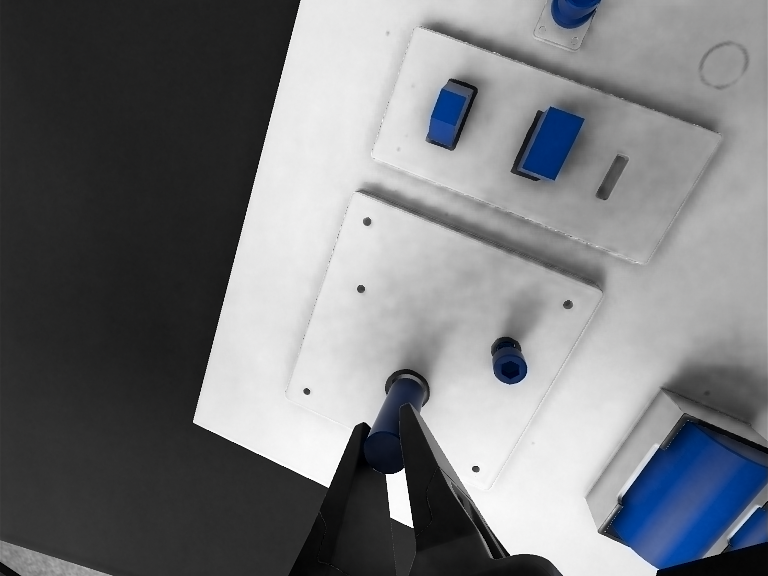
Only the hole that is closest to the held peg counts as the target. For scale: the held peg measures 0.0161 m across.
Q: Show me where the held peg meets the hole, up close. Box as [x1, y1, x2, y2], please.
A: [350, 340, 490, 480]
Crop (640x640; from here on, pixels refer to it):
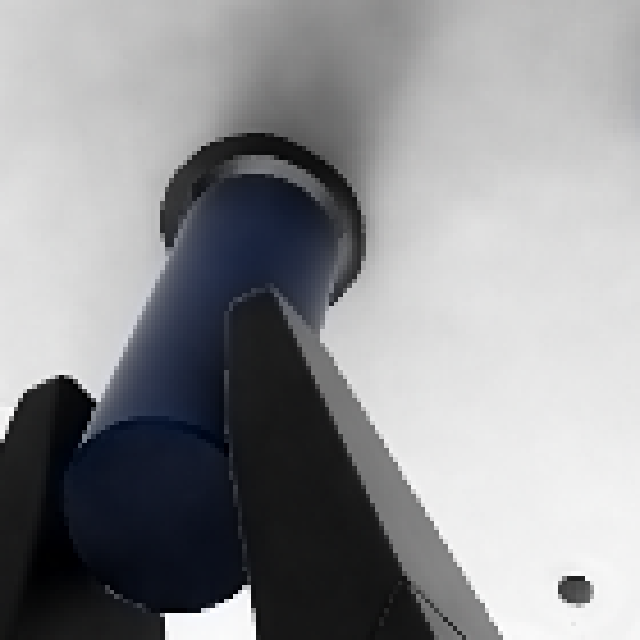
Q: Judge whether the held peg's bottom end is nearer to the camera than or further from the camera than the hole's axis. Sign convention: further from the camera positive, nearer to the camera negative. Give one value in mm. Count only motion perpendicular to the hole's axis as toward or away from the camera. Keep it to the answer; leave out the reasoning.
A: +0.2
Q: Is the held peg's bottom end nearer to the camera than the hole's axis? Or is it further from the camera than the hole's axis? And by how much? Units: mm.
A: 0.2 mm further
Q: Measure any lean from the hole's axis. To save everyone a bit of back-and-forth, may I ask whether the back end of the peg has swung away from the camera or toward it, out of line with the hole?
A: Toward
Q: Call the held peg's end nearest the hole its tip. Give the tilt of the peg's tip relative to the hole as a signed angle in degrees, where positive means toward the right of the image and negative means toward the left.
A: +2°
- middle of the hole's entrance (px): (261, 231)
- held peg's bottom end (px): (260, 246)
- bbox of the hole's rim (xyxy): [180, 155, 344, 306]
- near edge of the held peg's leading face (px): (280, 175)
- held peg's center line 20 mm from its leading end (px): (227, 338)
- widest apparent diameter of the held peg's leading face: 160 px
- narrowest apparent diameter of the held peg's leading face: 145 px
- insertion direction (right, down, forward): [0.20, -0.25, 0.95]
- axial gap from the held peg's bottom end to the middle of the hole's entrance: 2.5 mm
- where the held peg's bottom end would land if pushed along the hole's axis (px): (264, 234)
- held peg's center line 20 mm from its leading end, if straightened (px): (229, 357)
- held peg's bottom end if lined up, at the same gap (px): (258, 243)
